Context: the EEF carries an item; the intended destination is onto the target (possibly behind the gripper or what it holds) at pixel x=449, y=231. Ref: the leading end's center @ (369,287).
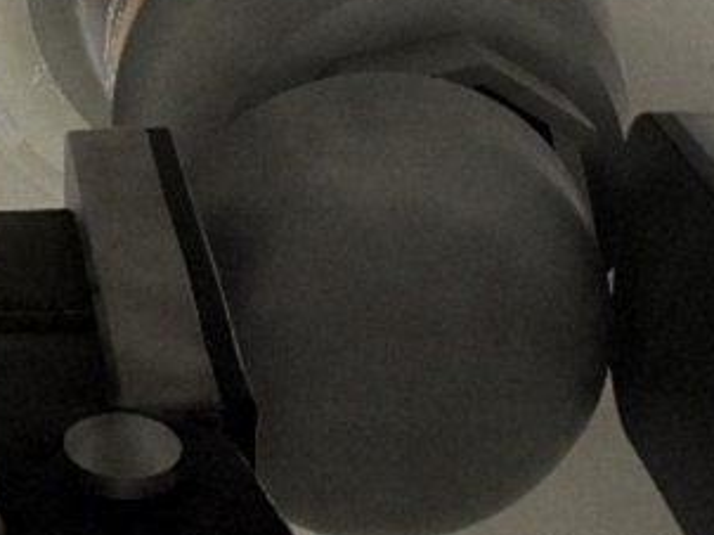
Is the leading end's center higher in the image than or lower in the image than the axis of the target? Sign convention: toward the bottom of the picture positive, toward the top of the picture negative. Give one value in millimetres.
1.0
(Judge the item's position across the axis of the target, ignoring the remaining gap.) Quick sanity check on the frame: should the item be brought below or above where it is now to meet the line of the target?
Above
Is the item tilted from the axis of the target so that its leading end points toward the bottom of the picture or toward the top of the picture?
Up
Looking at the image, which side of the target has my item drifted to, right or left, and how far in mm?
Left, 7.0 mm
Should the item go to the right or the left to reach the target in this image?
The right
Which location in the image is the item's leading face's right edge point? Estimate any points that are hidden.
(595,283)
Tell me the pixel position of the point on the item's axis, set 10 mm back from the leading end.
(404,360)
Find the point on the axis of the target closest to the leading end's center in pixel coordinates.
(476,269)
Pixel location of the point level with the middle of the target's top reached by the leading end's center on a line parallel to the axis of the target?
(347,249)
